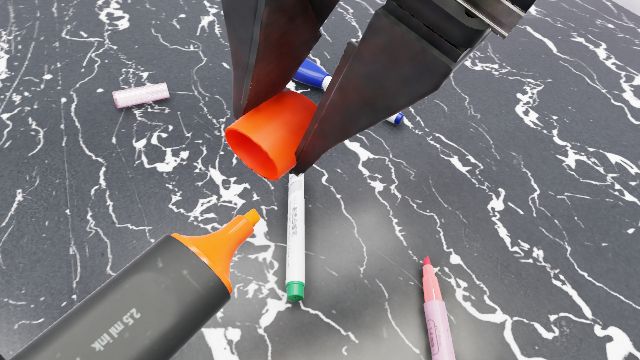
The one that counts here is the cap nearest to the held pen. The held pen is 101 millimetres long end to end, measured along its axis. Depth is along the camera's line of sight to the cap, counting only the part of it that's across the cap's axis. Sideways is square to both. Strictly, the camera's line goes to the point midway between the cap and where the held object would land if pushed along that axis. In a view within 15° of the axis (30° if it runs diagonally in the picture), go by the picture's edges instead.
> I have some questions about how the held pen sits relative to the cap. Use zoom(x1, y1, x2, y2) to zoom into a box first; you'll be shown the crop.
zoom(160, 70, 370, 280)
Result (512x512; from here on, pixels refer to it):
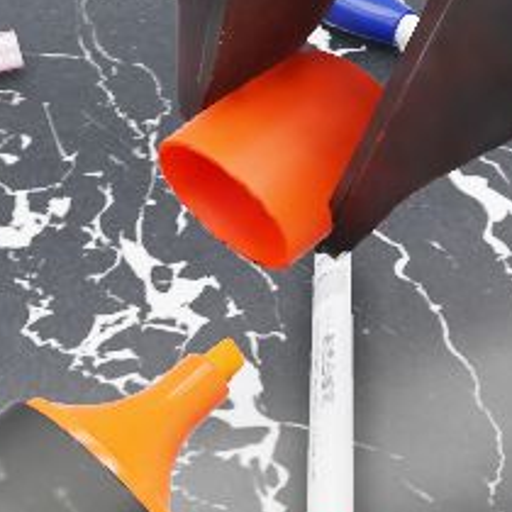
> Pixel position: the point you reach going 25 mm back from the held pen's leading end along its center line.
(103, 469)
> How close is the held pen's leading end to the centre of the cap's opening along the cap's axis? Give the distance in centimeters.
1.41 cm
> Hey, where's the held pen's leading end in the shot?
(239, 347)
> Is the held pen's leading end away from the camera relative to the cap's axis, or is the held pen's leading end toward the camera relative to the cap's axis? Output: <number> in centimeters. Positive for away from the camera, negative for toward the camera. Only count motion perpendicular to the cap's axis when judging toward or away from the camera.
-0.30
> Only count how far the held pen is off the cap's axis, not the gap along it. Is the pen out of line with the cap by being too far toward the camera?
Yes
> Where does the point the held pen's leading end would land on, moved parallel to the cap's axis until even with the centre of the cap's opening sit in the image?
(305, 287)
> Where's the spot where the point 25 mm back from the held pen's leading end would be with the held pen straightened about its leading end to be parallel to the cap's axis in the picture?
(102, 472)
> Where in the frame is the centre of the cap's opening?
(222, 206)
